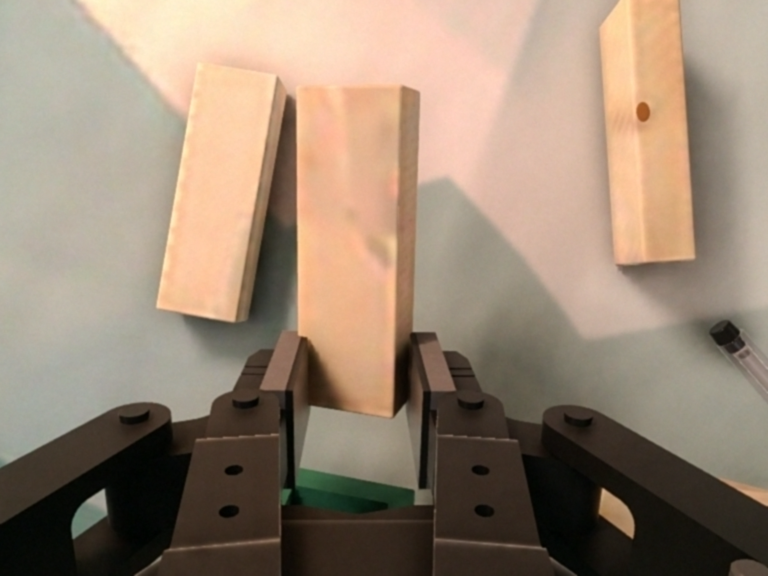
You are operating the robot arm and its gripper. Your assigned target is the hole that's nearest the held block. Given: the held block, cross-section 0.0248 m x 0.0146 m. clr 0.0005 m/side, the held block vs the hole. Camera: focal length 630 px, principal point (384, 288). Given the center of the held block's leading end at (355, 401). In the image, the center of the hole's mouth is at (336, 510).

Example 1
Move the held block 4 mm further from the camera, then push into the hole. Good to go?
Not yet. That move goes the wrong way. Tilt the held block's back end 8° to the right, pivoting on its leading end. Turn it 15° anticlockwise, as seen from its back end. Move the held block 4 mm nearer to the camera. Then guide it straight in.
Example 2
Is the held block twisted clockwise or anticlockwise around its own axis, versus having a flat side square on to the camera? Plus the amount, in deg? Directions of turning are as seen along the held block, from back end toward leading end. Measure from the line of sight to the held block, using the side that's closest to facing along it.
Clockwise, 21°
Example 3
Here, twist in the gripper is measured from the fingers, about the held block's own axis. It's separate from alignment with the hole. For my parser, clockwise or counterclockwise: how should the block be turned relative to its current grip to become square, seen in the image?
counterclockwise
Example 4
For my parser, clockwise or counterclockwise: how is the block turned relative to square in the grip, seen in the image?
clockwise
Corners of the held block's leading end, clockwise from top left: (297, 404), (322, 384), (411, 398), (393, 420)
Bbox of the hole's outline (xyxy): [279, 484, 388, 538]
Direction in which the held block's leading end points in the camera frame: [-0.02, 0.98, 0.21]
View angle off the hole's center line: 57°
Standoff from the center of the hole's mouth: 28 mm
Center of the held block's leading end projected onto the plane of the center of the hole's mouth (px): (338, 501)
